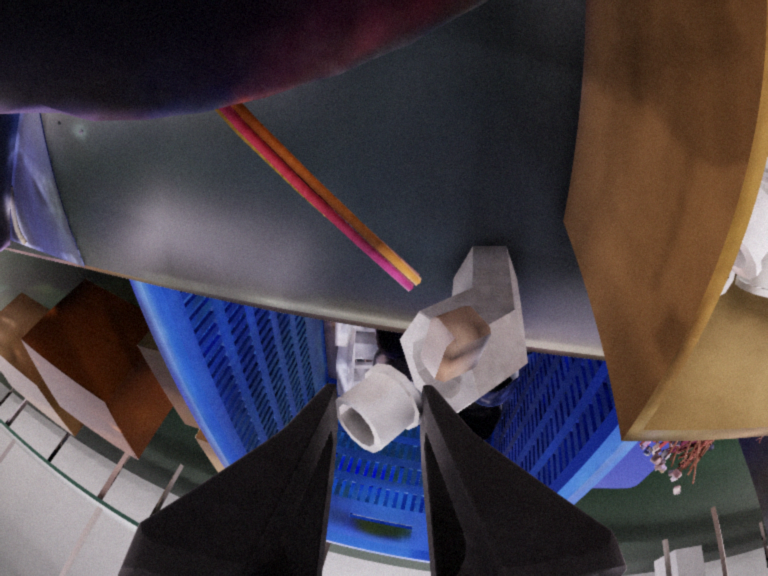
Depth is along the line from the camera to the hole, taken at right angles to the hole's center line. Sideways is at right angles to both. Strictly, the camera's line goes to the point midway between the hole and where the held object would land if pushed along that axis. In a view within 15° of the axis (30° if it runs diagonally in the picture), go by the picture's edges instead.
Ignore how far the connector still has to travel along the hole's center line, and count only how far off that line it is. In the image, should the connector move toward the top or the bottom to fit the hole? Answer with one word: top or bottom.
top
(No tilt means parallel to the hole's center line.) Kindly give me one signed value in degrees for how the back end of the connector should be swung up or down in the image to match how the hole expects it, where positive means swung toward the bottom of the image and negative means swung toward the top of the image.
-9°
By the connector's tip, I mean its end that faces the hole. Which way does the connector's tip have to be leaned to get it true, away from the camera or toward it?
Toward
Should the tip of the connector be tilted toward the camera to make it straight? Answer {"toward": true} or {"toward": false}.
{"toward": true}
